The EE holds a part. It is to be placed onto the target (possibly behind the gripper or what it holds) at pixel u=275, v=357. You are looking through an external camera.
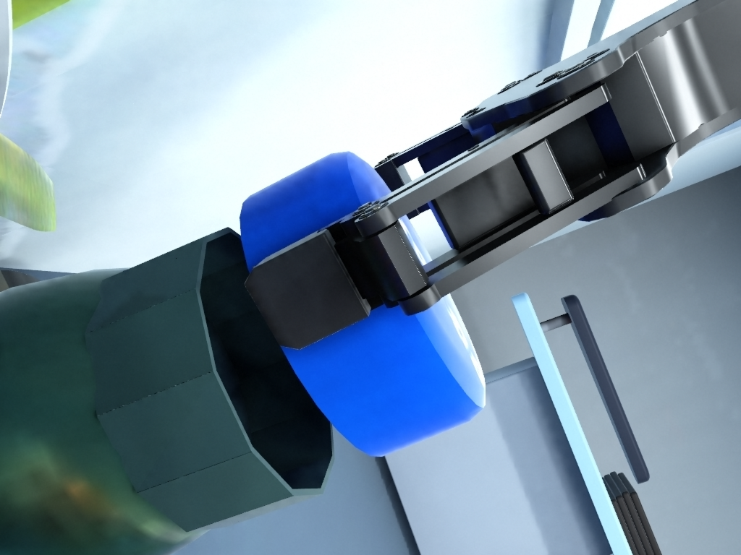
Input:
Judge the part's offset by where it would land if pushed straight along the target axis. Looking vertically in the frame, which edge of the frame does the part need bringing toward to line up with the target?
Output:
The bottom edge
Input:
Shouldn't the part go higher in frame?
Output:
No
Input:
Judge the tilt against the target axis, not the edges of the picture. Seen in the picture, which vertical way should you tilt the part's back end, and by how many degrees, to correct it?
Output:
Down, 6°
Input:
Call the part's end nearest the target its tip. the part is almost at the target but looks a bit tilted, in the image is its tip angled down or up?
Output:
its tip is angled down.
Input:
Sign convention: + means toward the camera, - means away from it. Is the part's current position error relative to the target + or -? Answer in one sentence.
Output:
The error is -.
